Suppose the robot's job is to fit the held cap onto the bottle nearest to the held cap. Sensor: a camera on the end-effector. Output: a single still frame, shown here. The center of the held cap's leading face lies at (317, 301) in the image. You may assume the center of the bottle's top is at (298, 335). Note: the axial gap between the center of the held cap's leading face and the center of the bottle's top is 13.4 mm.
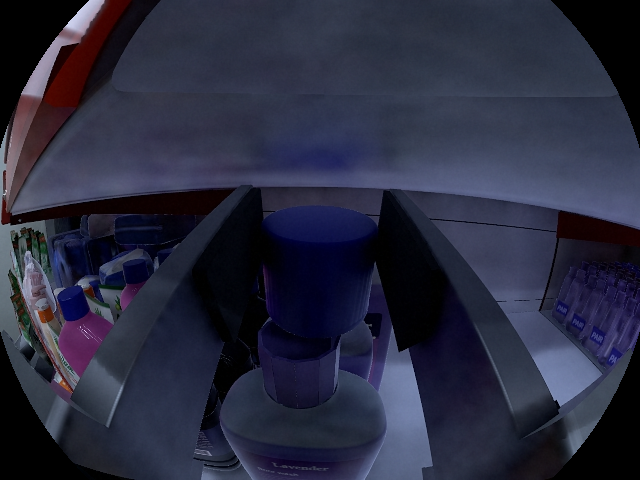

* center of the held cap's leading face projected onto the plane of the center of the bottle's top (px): (317, 329)

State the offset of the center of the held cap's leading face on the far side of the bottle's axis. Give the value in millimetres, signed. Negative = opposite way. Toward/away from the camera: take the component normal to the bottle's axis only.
+3.9

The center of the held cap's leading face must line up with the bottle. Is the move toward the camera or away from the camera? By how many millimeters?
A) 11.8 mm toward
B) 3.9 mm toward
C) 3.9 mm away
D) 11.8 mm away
B

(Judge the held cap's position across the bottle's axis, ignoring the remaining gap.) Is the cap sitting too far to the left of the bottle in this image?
No

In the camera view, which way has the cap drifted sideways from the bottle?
To the right

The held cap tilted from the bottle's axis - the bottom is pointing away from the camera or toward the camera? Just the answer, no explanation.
away
